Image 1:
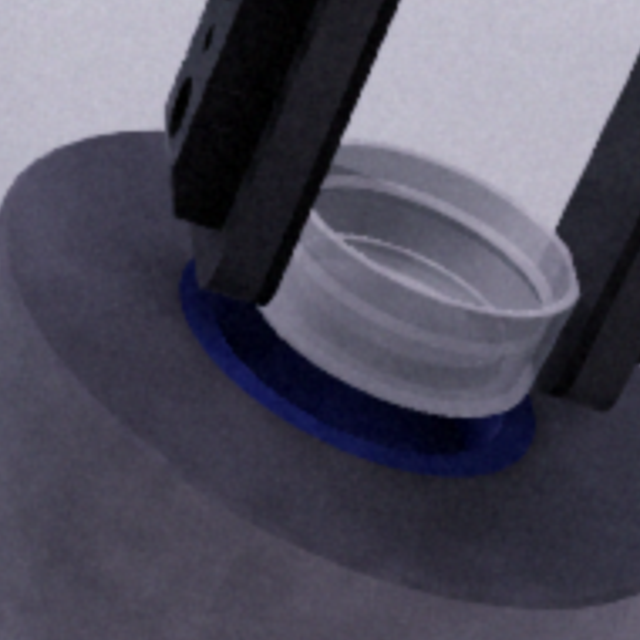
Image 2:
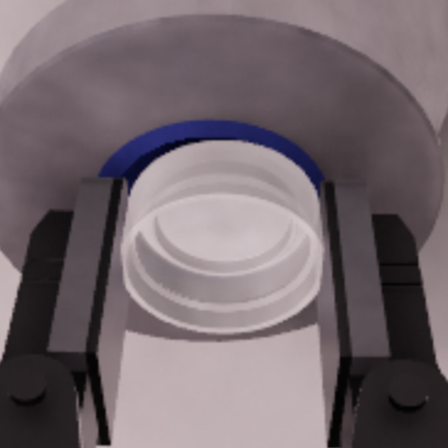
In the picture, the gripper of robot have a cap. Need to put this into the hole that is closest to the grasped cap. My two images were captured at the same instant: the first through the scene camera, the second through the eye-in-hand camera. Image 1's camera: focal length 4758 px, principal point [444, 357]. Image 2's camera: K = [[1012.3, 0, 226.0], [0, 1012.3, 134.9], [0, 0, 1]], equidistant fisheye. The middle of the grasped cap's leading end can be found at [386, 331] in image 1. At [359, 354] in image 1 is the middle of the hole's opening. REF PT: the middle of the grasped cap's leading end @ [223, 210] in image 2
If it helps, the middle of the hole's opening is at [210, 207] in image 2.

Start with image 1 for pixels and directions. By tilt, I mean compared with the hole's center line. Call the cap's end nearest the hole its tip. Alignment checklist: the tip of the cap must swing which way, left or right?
left
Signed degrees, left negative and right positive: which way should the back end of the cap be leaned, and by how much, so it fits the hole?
+2°
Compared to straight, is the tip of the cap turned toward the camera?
Yes
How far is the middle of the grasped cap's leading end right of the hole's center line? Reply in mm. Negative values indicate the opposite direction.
1
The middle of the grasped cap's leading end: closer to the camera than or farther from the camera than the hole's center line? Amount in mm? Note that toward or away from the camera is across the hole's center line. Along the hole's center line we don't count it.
farther, 3 mm
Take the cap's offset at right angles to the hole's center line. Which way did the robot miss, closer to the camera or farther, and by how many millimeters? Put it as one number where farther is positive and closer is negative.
+3 mm
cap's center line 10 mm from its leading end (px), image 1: [424, 250]
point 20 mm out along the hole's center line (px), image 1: [439, 197]
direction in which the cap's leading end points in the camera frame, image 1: [-0.39, 0.82, 0.43]
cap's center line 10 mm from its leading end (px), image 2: [223, 254]
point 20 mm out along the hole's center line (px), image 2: [210, 302]
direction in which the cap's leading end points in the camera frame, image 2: [0.01, -0.65, 0.76]
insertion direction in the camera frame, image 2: [-0.01, -0.68, 0.73]
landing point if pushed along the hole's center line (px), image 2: [223, 199]
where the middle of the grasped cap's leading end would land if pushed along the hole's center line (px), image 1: [377, 350]
